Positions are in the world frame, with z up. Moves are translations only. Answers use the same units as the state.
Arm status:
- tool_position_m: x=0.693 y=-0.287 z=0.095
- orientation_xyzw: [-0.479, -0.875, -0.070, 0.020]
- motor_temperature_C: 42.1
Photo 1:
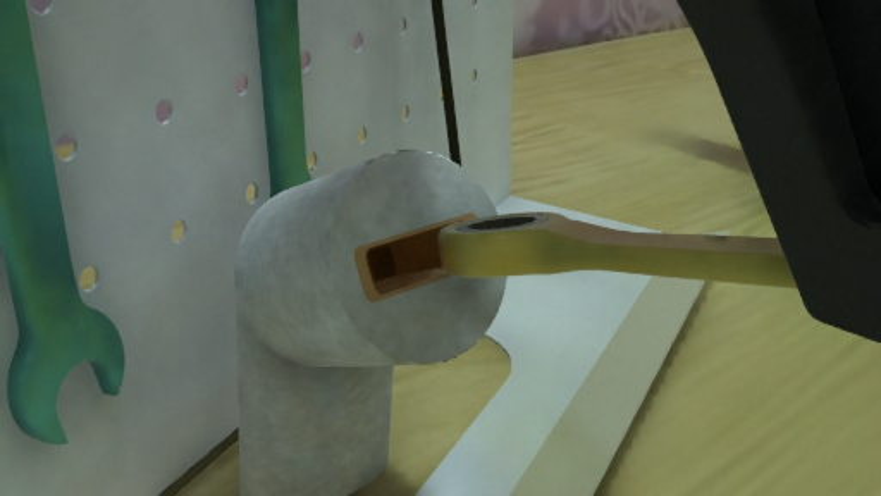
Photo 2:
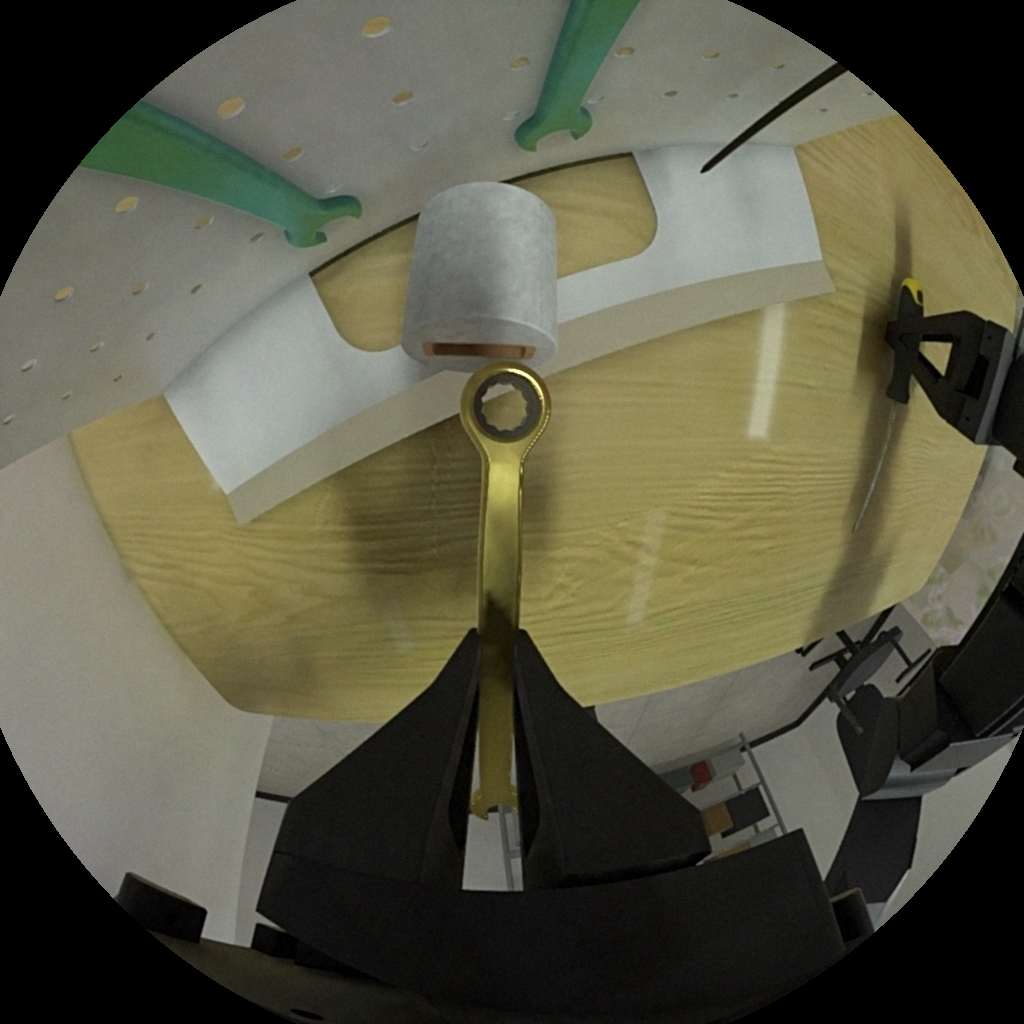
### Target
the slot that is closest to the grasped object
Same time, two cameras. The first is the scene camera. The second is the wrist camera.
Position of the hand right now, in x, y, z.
x=0.693 y=-0.287 z=0.095
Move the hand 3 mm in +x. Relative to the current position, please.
x=0.003 y=0.000 z=0.000
